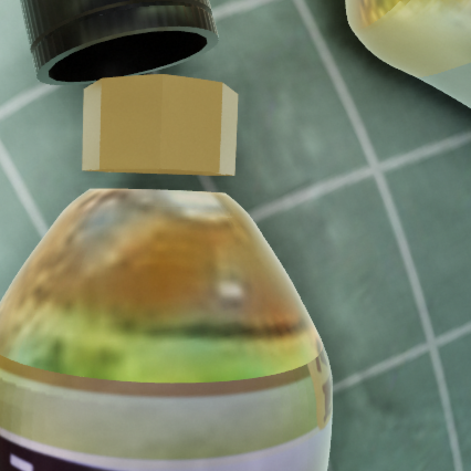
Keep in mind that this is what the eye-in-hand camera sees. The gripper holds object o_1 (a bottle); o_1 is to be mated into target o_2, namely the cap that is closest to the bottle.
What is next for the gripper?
Tilt the bottle's rear end 14° to the right, pivoting on its leading end. Shift the bottle 4.1 mm to the left. Then push it straight in.
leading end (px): (161, 89)
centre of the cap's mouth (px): (127, 57)
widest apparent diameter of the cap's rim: 161 px
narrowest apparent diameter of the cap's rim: 38 px
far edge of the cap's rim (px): (133, 73)
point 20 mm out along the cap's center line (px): (153, 167)
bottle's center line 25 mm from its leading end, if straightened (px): (192, 229)
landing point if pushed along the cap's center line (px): (152, 52)
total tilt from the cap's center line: 14°
